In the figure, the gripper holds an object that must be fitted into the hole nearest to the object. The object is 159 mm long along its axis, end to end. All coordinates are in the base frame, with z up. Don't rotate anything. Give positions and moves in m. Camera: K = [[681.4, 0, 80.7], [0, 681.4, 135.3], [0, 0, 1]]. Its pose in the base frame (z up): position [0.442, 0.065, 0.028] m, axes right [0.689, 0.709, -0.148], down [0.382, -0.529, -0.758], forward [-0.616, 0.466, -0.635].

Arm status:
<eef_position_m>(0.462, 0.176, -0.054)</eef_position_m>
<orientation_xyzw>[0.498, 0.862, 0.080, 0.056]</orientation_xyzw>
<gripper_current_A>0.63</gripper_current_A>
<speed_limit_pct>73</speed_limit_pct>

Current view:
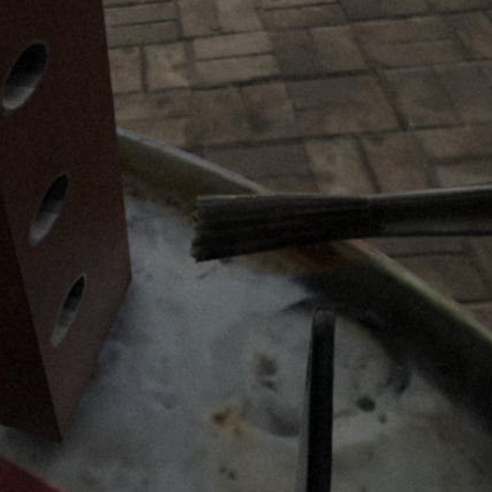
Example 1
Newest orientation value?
[0.498, 0.862, 0.080, 0.056]
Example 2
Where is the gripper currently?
(0.462, 0.176, -0.054)
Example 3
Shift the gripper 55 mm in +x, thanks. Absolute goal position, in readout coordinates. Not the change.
(0.517, 0.176, -0.054)
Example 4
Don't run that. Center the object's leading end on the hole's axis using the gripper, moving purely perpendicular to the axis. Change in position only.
(-0.001, 0.001, -0.003)
